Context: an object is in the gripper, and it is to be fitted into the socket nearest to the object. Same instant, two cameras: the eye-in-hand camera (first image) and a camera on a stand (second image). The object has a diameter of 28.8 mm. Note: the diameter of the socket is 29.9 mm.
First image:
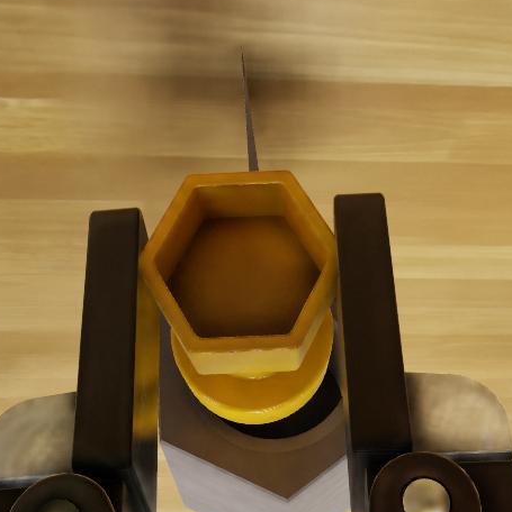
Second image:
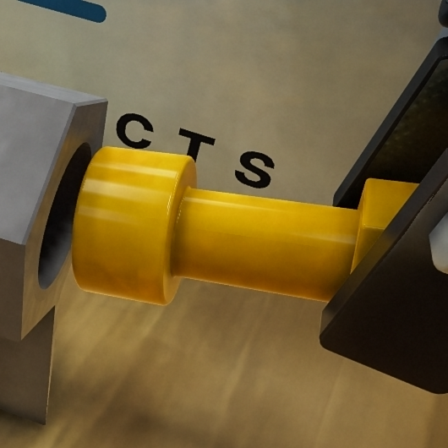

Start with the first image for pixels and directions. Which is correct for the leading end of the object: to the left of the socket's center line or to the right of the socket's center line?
Left
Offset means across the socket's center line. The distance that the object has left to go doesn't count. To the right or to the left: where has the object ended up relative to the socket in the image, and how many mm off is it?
To the left, 3 mm
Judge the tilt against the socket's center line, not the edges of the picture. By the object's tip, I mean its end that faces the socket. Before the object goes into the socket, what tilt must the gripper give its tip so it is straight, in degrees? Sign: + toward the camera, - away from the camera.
+10°
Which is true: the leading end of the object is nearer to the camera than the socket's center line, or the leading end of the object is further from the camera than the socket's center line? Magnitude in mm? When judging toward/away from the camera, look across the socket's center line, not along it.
1 mm further
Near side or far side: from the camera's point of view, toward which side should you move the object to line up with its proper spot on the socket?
Near side
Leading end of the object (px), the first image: (254, 346)
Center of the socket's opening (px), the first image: (273, 361)
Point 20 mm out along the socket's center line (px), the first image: (271, 323)
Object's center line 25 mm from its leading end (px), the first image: (250, 319)
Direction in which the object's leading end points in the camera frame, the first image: [0.01, 0.41, 0.91]
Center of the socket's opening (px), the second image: (66, 217)
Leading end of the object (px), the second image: (94, 218)
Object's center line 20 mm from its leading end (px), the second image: (195, 234)
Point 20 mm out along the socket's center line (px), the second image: (165, 246)
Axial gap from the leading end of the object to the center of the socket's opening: 5 mm
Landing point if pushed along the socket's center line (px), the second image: (71, 212)
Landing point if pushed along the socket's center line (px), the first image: (255, 355)
